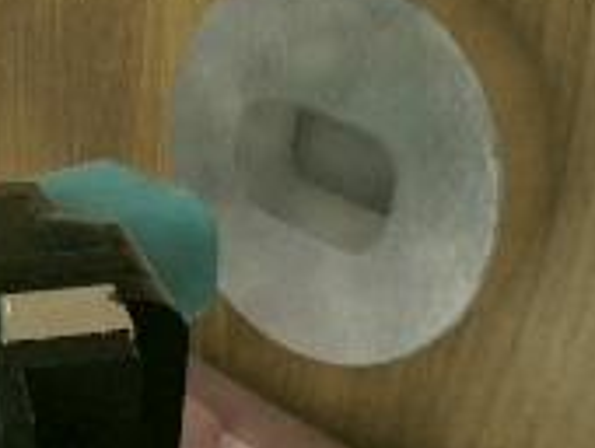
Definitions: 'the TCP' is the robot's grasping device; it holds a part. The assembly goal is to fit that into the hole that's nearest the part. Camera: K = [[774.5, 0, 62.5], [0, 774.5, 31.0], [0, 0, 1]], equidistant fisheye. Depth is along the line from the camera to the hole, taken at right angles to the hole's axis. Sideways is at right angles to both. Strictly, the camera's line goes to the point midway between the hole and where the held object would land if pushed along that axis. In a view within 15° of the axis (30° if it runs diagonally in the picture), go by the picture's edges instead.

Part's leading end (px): [201, 215]
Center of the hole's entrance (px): [308, 172]
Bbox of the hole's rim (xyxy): [234, 94, 395, 253]
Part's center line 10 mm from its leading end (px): [168, 227]
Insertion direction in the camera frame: [0.81, -0.11, 0.57]
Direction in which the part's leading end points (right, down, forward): [0.82, -0.11, 0.56]
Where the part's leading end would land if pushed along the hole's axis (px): [243, 199]
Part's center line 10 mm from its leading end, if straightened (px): [169, 227]
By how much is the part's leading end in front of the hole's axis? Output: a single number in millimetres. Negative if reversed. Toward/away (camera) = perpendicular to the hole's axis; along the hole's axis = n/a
-21.9
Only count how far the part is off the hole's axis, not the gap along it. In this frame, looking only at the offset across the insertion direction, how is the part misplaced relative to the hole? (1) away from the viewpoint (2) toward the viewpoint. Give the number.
1
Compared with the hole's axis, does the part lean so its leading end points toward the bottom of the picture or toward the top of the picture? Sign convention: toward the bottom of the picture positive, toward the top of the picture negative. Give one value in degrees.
0
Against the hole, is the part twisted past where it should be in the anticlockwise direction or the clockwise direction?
anticlockwise
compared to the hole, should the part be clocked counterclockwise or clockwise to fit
clockwise
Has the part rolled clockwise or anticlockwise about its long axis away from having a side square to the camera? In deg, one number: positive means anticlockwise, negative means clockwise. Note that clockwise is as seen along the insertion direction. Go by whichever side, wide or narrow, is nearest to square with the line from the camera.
-32
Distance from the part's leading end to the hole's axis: 21.9 mm
